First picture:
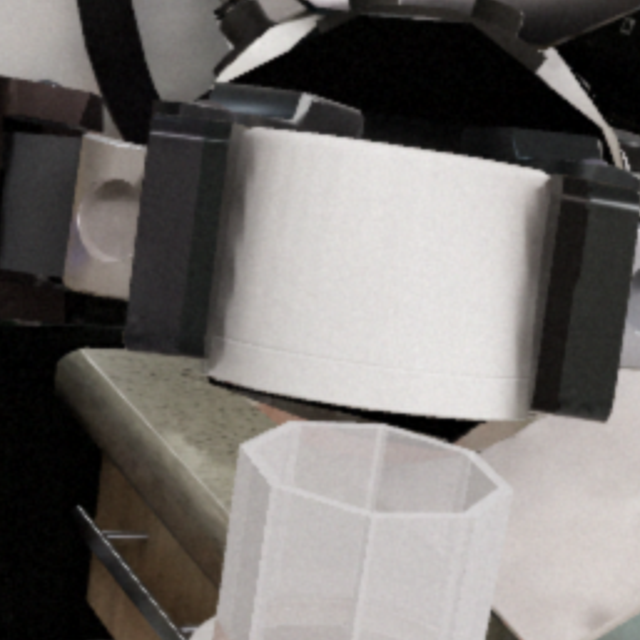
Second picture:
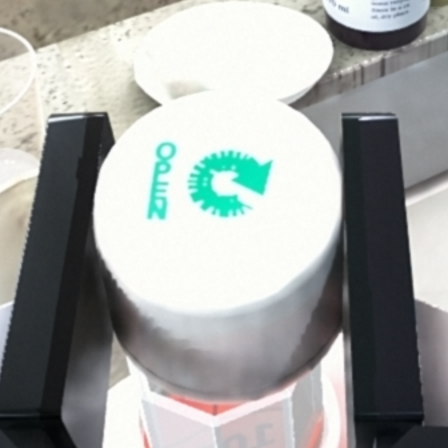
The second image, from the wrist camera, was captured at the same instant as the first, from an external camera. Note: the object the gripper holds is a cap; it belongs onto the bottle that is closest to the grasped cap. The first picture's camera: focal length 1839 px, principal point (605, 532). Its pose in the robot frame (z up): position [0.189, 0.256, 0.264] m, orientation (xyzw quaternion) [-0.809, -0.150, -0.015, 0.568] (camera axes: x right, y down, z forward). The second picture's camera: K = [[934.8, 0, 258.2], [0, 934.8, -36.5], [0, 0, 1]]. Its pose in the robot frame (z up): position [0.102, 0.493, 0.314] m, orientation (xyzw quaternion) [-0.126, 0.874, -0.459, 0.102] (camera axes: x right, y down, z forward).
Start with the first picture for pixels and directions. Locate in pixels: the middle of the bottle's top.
(377, 467)

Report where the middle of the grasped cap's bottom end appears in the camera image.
(369, 392)

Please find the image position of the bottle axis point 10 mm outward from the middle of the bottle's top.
(392, 372)

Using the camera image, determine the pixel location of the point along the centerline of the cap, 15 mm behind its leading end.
(389, 238)

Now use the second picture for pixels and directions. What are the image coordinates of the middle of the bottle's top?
(220, 331)

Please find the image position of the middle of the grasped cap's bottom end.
(229, 280)

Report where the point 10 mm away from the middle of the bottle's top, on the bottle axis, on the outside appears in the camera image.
(213, 285)

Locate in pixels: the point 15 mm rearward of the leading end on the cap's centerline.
(223, 225)

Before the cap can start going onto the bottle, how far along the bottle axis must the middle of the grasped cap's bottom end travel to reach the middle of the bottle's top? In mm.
8.3 mm

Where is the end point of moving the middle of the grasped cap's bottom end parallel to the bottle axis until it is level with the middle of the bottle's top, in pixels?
(234, 318)

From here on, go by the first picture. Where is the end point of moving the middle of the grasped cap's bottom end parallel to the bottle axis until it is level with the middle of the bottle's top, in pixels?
(357, 471)

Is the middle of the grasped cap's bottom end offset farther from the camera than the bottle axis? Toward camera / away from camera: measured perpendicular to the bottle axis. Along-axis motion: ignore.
no

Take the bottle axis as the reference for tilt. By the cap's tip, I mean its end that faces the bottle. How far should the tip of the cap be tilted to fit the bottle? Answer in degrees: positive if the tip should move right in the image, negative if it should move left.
-2.0°

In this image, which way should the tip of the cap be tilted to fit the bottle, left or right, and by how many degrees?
Left, 2.0 degrees

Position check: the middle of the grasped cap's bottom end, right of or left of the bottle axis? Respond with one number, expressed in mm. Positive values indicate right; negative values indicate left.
-1.9

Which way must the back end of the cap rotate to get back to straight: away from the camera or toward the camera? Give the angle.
Toward the camera, 12.2°

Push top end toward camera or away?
toward
